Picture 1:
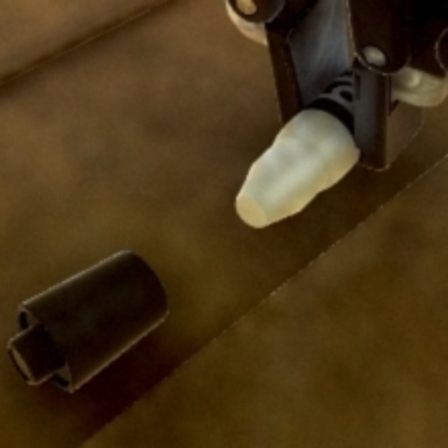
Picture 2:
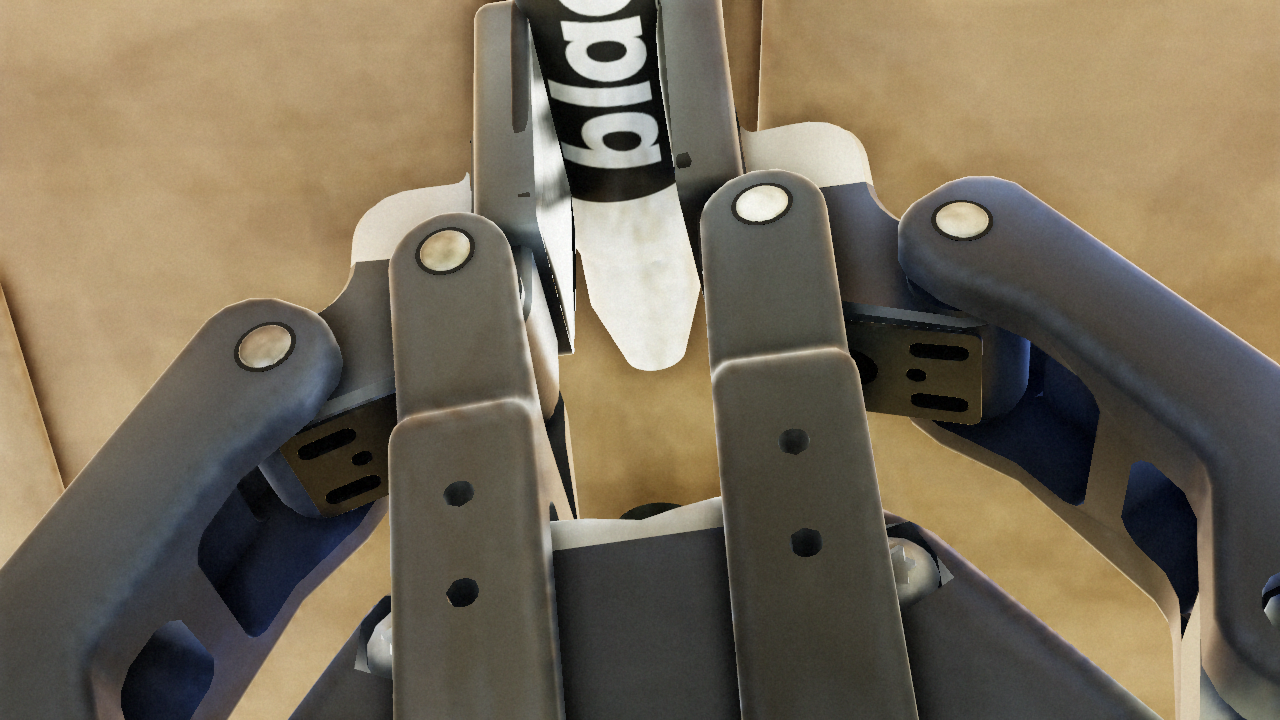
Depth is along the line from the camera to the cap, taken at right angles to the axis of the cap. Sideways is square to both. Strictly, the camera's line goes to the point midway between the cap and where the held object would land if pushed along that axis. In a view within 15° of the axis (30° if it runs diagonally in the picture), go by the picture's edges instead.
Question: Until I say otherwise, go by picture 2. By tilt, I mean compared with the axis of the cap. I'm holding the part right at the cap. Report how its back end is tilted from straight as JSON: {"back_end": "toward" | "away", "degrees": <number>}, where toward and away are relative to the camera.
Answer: {"back_end": "toward", "degrees": 2}

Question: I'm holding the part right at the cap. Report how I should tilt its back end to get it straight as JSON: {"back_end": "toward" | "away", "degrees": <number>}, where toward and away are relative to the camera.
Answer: {"back_end": "away", "degrees": 2}

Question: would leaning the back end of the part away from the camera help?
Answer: yes

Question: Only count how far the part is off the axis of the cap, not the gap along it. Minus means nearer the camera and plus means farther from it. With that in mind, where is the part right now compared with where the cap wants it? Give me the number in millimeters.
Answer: +2 mm

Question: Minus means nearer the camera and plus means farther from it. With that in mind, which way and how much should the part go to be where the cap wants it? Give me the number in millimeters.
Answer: -2 mm

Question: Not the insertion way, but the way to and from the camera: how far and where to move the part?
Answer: 2 mm closer to the camera

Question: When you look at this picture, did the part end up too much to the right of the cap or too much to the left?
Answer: left

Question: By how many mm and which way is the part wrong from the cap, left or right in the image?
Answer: 2 mm left

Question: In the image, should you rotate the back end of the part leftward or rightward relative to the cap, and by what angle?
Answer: Rightward, 10°

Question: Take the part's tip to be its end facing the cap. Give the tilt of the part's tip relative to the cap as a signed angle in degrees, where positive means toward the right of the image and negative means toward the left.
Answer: +10°
